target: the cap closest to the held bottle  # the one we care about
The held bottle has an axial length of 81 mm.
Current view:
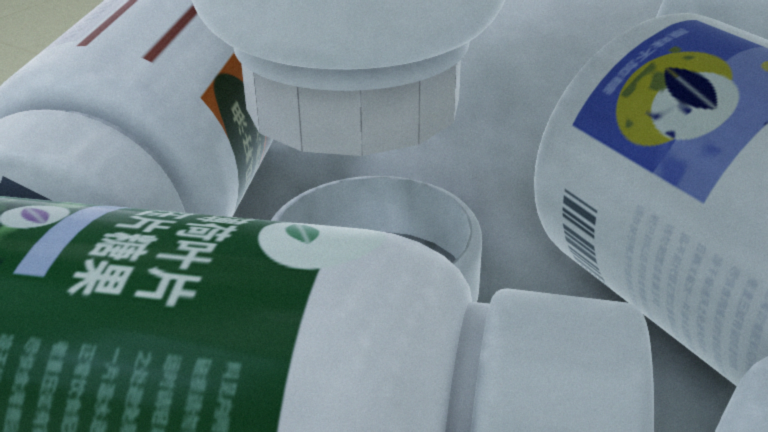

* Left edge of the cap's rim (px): (273, 234)
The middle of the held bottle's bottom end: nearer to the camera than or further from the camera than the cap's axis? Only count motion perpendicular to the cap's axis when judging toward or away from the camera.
Nearer
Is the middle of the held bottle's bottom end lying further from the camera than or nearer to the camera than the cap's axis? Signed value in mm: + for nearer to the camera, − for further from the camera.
3.2
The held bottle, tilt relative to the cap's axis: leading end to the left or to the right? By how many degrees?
1° left
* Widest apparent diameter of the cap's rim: 196 px
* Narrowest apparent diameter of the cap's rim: 111 px
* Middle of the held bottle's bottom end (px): (353, 103)
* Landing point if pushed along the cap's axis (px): (361, 239)
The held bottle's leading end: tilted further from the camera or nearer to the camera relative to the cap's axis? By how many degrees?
0°
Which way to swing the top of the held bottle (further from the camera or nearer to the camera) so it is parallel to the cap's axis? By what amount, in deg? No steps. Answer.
0°
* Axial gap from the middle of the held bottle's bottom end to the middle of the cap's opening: 26.8 mm
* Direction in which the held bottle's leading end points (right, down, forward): [0.01, 0.83, 0.56]
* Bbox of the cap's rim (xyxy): [274, 178, 470, 289]
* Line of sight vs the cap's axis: 56°
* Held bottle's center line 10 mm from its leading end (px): (351, 44)
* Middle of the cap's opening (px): (371, 228)
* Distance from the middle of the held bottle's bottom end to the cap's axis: 3.8 mm
